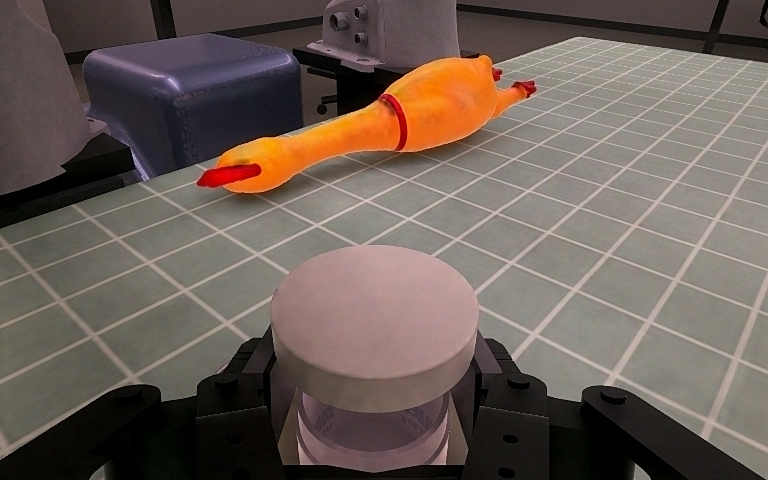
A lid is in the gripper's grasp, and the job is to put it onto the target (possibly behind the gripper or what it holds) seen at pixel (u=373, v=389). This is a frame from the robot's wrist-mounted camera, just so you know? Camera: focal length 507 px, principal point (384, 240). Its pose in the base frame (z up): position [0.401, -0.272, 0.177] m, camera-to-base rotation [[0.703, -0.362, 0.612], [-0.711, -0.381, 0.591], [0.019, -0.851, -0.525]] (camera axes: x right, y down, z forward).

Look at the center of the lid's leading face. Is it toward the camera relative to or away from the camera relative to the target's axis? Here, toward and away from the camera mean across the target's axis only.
toward
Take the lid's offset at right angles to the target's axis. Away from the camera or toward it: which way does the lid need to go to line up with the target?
away
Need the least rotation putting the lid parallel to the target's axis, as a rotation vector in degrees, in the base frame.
[0, 0, 0]
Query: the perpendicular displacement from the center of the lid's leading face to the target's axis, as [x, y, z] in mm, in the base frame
[2.1, 2.5, 0.0]
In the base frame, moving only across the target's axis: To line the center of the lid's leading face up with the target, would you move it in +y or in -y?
+y
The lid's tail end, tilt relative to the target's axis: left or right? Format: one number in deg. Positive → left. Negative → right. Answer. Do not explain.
0
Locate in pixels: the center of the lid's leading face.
(374, 332)
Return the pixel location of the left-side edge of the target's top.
(296, 388)
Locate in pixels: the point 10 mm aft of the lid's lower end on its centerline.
(375, 303)
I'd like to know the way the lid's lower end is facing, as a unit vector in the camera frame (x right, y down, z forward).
[-0.02, 0.85, 0.52]
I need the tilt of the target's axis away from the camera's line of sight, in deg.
42 deg
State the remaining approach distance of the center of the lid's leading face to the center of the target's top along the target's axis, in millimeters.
25.3 mm
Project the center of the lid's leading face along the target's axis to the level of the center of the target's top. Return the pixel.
(374, 397)
